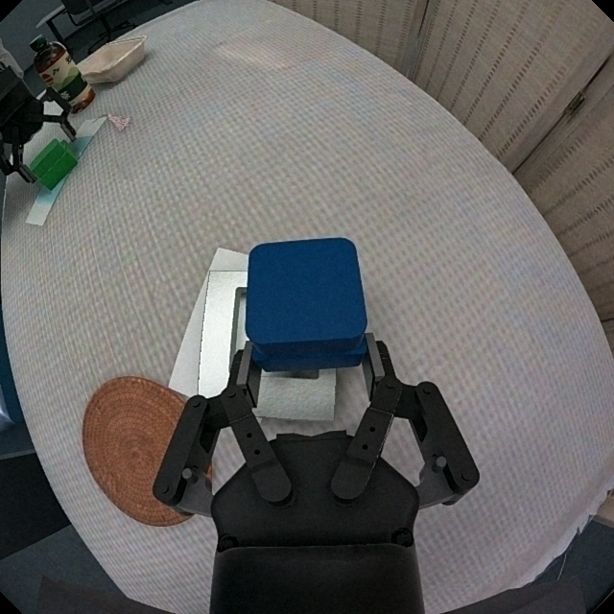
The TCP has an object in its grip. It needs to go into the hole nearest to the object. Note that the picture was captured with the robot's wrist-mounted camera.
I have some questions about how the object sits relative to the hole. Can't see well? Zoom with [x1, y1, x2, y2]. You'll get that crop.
[170, 220, 410, 460]
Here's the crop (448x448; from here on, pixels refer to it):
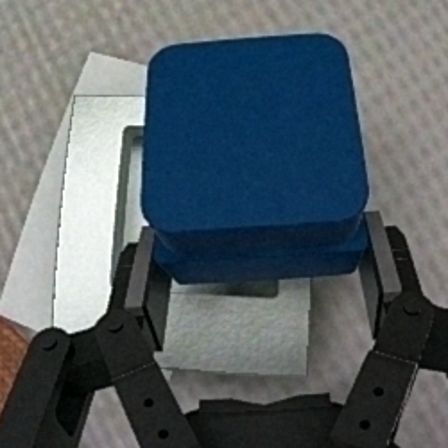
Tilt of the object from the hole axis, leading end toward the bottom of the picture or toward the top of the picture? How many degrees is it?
Down, 13°
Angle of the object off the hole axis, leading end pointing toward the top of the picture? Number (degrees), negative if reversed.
-13
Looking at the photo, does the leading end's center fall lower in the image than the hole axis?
No
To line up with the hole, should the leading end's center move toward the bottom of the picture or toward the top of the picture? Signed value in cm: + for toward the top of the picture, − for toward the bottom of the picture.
-0.31
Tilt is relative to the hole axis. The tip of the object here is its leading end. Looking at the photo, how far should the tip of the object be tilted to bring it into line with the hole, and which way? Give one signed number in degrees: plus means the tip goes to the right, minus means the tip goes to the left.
-2°
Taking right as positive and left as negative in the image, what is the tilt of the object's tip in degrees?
2°
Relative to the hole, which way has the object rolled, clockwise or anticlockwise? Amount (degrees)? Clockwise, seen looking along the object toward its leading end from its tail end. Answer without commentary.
Anticlockwise, 6°
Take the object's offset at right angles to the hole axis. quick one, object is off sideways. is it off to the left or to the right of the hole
to the right
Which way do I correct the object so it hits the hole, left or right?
left
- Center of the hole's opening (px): (197, 209)
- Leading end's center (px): (260, 195)
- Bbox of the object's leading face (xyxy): [174, 113, 356, 285]
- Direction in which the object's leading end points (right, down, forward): [0.06, 0.42, 0.91]
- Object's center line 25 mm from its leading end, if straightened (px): (259, 183)
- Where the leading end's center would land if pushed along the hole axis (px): (261, 202)
